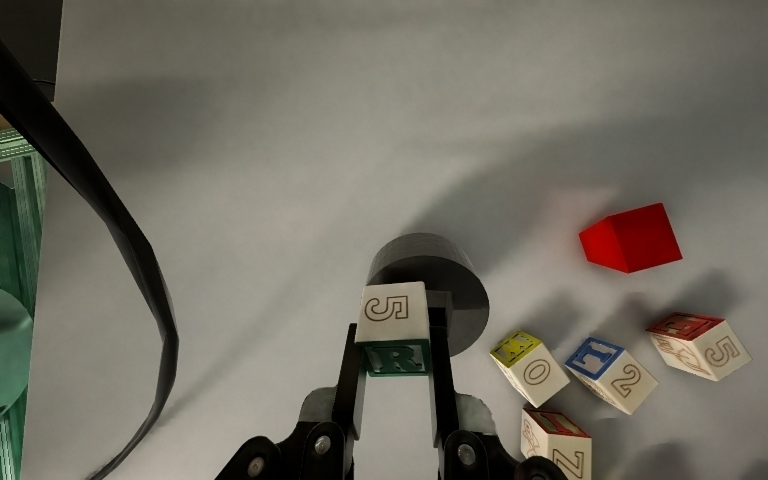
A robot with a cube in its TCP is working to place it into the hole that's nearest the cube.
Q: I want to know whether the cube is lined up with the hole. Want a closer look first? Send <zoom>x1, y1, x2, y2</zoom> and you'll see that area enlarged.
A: <zoom>280, 180, 500, 400</zoom>
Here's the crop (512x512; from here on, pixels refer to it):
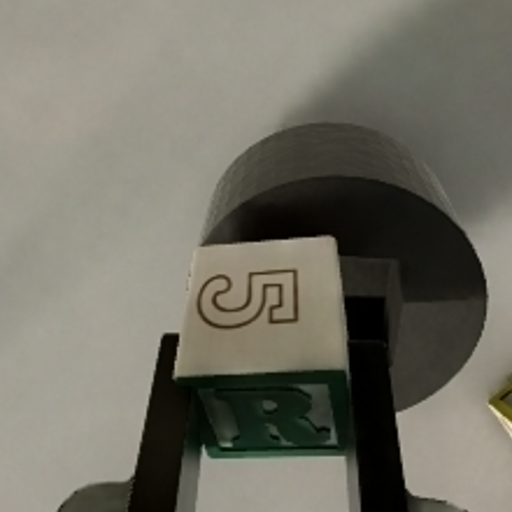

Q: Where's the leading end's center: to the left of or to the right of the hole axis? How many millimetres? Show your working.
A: Leading end at (273, 286), hole at (333, 312)
Gap along the axis ≈ 6.9 mm
Pushed straight in, it lands at (274, 268)
Its miss has a component of 58.1 px to the left
Scale that way ≈ 4.23 px/mm
Offset = 58.1 / 4.23 = 13.7 mm
Final answer: Left, 13.7 mm

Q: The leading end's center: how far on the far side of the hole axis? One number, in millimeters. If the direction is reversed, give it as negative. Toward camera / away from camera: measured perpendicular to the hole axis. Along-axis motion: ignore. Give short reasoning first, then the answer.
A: Leading end at (273, 286), hole at (333, 312)
Gap along the axis ≈ 6.9 mm
Pushed straight in, it lands at (274, 268)
Its miss has a component of 44.3 px nearer to the camera
Scale that way ≈ 3.53 px/mm
Offset = 44.3 / 3.53 = 12.5 mm
Final answer: -12.5

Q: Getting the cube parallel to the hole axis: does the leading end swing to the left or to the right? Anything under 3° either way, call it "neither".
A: neither

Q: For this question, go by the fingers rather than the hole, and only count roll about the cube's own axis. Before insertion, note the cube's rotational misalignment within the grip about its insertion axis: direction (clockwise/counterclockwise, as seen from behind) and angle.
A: Counterclockwise, 8°

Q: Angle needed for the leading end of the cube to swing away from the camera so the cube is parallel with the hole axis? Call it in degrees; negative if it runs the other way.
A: +15

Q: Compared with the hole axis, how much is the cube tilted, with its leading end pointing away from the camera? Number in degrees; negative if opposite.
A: -15

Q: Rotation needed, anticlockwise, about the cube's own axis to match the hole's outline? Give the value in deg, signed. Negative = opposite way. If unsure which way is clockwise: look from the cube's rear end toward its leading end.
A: -11

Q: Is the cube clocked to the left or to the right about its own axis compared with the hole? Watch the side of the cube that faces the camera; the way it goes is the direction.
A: Left
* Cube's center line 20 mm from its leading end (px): (270, 366)
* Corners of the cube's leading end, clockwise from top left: (191, 245), (335, 233), (347, 323), (220, 330)
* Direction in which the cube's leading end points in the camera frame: [0.07, -0.60, 0.80]
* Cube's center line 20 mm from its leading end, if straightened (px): (270, 347)
